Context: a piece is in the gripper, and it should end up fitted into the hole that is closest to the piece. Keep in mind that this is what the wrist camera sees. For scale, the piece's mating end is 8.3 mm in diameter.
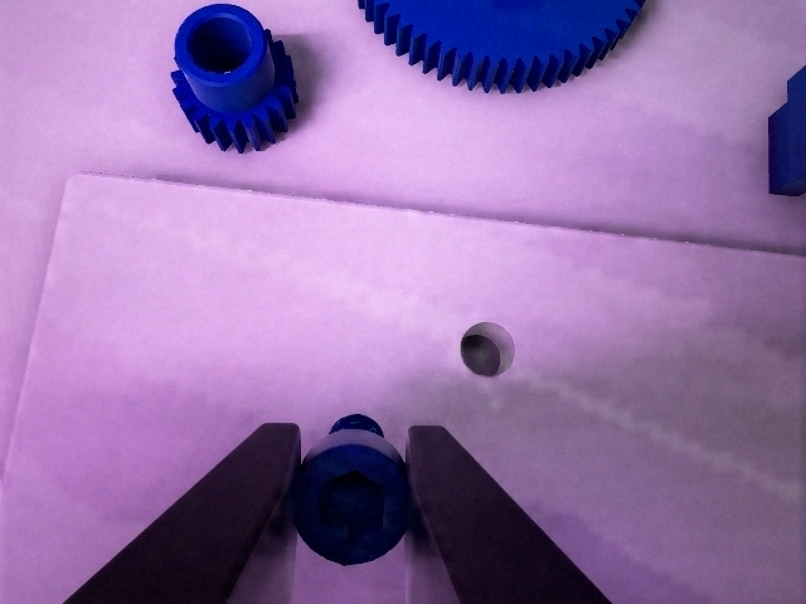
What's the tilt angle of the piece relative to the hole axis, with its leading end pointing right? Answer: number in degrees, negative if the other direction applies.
0

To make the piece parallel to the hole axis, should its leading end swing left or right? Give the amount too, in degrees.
0°

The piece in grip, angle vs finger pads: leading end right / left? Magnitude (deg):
0°

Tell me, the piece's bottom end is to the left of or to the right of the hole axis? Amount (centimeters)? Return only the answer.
Left, 2.14 cm

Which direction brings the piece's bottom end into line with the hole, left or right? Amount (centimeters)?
Right, 2.14 cm

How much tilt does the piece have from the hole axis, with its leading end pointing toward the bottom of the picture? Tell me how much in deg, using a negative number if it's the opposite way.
-13

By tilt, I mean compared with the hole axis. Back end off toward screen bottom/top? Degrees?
Toward screen bottom, 13°

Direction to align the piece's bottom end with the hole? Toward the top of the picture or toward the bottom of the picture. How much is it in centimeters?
Up, 1.52 cm

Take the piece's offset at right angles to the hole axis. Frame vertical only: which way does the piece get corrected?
Toward the top

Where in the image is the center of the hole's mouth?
[487, 348]

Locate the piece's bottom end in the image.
[356, 441]

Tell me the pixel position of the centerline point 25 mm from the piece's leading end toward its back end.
[350, 494]

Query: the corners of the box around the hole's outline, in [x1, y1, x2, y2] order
[460, 322, 514, 375]

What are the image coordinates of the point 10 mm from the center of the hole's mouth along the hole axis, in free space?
[497, 340]

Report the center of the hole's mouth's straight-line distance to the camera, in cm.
11.9 cm

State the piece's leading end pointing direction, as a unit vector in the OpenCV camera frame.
[-0.04, -0.03, 1.00]

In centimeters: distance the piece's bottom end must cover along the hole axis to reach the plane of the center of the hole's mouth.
Hard to tell when looking along the axis: roughly 1.00 to 2.30 cm. A look from the side would help.

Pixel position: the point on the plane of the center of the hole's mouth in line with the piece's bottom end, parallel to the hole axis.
[358, 441]

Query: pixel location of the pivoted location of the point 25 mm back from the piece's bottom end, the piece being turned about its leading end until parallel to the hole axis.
[349, 442]
